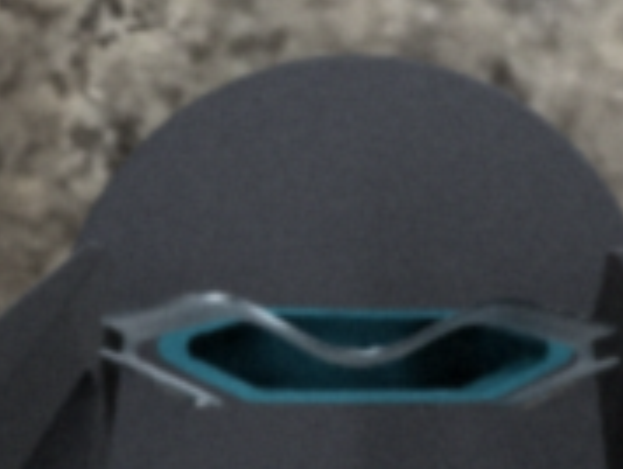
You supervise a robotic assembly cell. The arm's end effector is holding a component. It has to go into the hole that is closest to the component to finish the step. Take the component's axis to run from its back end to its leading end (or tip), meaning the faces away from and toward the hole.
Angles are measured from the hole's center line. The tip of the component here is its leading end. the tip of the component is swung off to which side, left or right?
right
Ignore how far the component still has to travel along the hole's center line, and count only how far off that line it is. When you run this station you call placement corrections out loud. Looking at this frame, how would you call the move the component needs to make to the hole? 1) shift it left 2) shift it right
2
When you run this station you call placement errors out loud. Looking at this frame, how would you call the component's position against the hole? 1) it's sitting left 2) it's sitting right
1
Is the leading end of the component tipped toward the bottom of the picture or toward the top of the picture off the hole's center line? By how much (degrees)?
Down, 5 deg
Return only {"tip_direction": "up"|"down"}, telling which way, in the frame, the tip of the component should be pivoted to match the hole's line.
{"tip_direction": "up"}
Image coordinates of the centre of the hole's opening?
(373, 356)
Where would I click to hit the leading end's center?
(357, 364)
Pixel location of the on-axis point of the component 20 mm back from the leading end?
(358, 355)
